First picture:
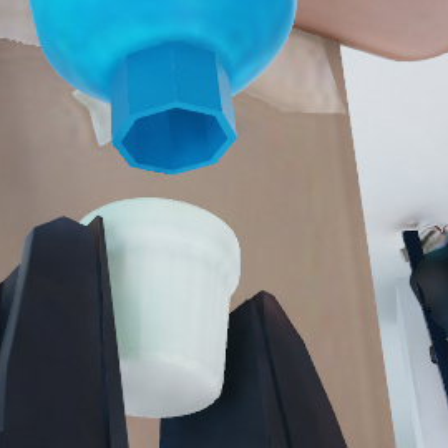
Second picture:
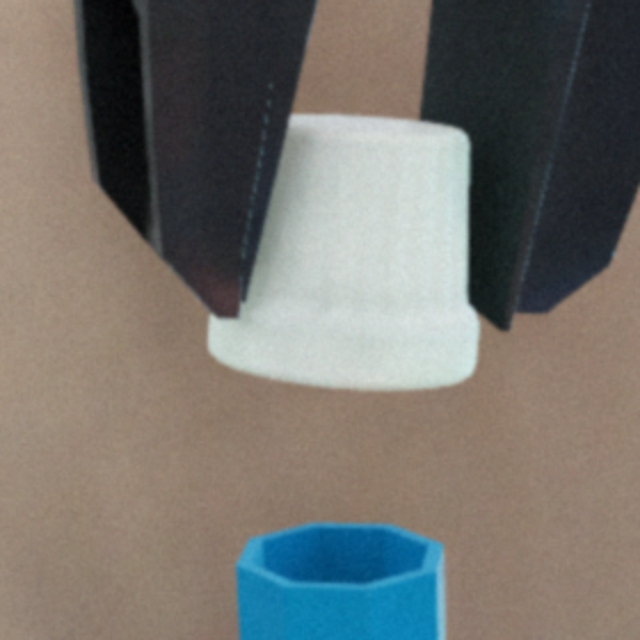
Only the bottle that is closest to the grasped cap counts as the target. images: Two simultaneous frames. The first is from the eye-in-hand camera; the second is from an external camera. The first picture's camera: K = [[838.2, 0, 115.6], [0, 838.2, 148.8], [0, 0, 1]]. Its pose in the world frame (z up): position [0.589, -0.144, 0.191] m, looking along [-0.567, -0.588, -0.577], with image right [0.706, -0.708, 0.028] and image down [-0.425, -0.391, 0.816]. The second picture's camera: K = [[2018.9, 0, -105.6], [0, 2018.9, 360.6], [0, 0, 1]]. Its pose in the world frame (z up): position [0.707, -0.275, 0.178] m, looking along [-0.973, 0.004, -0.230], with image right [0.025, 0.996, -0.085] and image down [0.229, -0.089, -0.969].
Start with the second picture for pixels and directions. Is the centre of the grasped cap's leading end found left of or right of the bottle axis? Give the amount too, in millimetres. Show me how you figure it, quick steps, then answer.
Leading end at x=338, y=364, bottle at x=339, y=554
Gap along the axis ≈ 18.3 mm
Pushed straight on, it lands at x=345, y=539
Its miss has a component of 5.8 px right
Scale that way ≈ 10.24 px/mm
Offset = 5.8 / 10.24 = 0.6 mm
Answer: right, 0.6 mm
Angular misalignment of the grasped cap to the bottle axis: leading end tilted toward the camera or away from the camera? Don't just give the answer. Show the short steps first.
If it were straight, the grasped cap would be seen about 76° from end-on
It's seen about 79° from end-on
Its back end leans 79 - 76 = 3° away from the camera, so its leading end points toward the camera
Answer: toward
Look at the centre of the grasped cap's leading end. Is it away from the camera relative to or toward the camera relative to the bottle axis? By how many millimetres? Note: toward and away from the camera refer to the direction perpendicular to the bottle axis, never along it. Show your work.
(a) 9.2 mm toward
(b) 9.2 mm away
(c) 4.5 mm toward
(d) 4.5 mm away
The second picture: leading end at x=338, y=364, bottle at x=339, y=554
The first picture: leading end at x=155, y=244, bottle at x=174, y=140
Let g be the gap along the axis, d the offset away from the second picture's camera, and s the offset to the right in the second picture
s ≈ 0.6 mm
In the second picture it looks 18.8 mm out along the axis: 0.94 g + 0.33 d = 18.8
In the first picture it looks -4.3 mm across the axis (right is positive): -0.9 d - 0.44 s = -4.3
Solving: g = 18.4 mm, d = 4.5 mm
Answer: d
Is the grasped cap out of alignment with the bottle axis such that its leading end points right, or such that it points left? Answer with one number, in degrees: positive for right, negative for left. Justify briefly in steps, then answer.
Leading end at x=338, y=364
20 mm back along its center line: x=356, y=162
If it were straight, that would be at x=331, y=163
The difference has a component of 24.8 px right
At about 10.59 px/mm, that's 24.8 / 10.59 = 2.3 mm
Its back end leans asin(2.3 / 20) = 7° that way, so its leading end points left
Answer: -7
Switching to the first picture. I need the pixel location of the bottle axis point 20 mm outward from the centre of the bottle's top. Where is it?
x=183, y=247
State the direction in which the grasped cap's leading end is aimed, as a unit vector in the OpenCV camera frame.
[0.08, -0.77, 0.63]
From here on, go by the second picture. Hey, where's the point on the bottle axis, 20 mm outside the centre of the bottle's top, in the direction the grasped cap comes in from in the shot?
x=332, y=358
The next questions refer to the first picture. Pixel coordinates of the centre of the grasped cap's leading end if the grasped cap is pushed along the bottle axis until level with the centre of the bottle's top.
x=149, y=147
